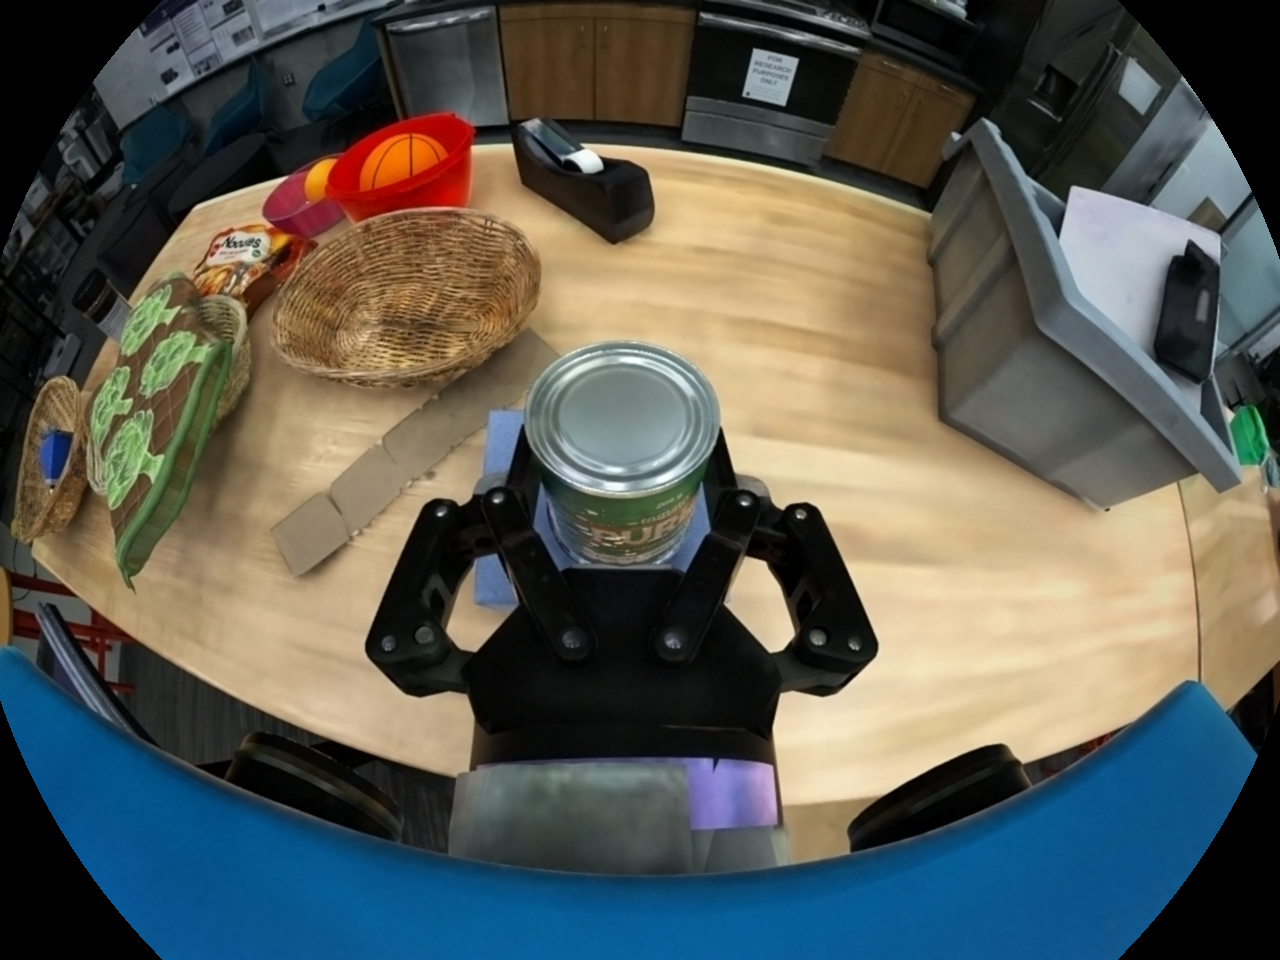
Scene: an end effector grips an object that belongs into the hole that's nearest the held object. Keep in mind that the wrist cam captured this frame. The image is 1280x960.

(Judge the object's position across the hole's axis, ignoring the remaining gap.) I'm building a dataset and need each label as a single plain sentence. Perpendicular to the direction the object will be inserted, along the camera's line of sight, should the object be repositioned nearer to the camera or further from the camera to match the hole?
It should be repositioned further from the camera.
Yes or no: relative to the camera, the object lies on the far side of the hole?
No
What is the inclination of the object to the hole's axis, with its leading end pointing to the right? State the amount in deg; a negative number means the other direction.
1
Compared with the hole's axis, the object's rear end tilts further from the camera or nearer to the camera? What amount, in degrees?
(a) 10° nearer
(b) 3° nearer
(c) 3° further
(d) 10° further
d
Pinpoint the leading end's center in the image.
[621, 508]
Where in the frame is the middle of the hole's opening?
[619, 503]
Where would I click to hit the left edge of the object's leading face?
[551, 505]
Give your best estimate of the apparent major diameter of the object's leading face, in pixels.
140 px
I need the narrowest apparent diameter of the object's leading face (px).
125 px
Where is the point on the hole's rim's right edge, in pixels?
[692, 506]
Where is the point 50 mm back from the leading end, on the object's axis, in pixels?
[622, 449]
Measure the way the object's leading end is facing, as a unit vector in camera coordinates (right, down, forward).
[-0.04, 0.51, 0.86]
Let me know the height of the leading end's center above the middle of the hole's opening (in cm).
0.7 cm
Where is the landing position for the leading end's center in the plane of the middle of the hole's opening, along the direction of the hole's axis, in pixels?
[621, 512]
